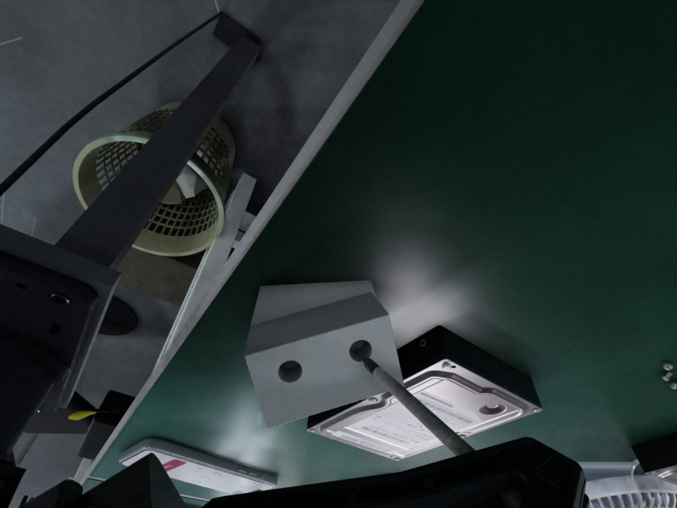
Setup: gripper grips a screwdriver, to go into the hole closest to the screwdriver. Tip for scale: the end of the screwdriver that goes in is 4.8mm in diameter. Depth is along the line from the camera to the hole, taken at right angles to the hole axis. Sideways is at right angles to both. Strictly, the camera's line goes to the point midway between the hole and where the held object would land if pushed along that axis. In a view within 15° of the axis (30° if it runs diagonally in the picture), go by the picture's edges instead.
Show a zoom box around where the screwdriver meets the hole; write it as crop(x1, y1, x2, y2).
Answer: crop(310, 290, 410, 390)
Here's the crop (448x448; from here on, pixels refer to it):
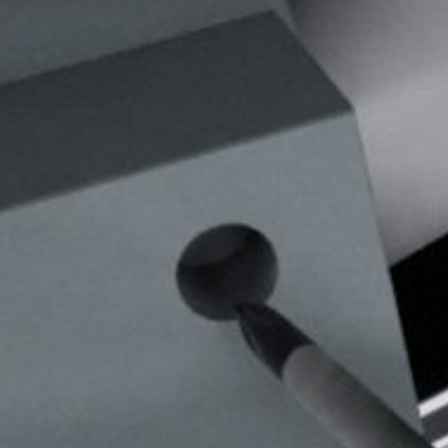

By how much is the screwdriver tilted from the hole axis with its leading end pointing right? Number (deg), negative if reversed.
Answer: -13

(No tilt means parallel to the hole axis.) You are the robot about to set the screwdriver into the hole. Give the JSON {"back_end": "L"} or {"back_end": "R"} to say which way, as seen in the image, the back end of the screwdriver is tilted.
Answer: {"back_end": "R"}

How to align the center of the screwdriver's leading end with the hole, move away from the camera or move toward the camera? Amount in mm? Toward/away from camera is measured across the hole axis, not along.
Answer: Toward, 0.4 mm
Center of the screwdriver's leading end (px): (240, 308)
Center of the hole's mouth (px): (227, 272)
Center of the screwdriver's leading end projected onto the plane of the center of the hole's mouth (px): (225, 278)
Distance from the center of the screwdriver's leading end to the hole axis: 0.6 mm
